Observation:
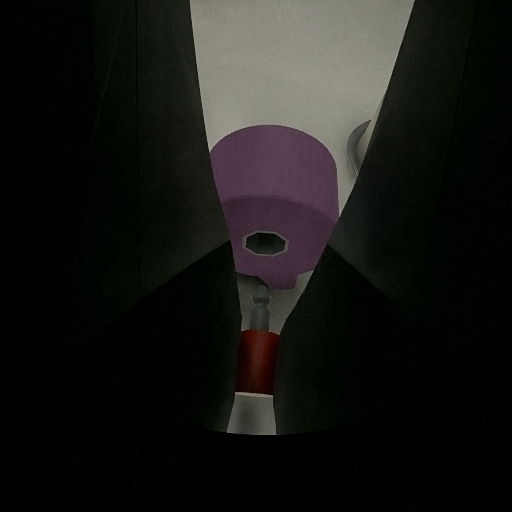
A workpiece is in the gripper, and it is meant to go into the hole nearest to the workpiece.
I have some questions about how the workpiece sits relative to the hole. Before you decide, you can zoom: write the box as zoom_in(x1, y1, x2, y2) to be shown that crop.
zoom_in(110, 170, 390, 450)
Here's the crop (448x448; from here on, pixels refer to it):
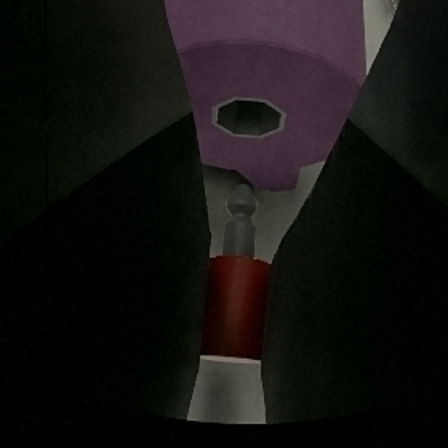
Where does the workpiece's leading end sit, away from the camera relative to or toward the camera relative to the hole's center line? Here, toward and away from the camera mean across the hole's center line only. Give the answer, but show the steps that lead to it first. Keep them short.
Leading end at (243, 185), hole at (248, 118)
Gap along the axis ≈ 12.5 mm
Pushed straight in, it lands at (247, 129)
Its miss has a component of 11.2 px away from the camera
Scale that way ≈ 2.62 px/mm
Offset = 11.2 / 2.62 = 4.3 mm
So: Away
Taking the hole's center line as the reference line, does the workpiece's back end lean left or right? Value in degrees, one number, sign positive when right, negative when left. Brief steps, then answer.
Leading end at (243, 185)
30 mm back along its center line: (230, 350)
If it were straight, that would be at (230, 348)
The difference has a component of 0.3 px left
At about 5.95 px/mm, that's 0.3 / 5.95 = 0.1 mm
Its back end leans asin(0.1 / 30) = 0° that way
So: 0
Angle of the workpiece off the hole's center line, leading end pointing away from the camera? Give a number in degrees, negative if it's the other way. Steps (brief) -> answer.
If it were straight, the workpiece would be seen about 64° from end-on
It's seen about 70° from end-on
Its back end leans 70 - 64 = 6° away from the camera, so its leading end points toward the camera
So: -6
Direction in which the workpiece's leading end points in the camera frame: [0.08, -0.90, 0.43]
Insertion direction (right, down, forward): [0.08, -0.86, 0.50]
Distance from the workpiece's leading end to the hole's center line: 4.3 mm
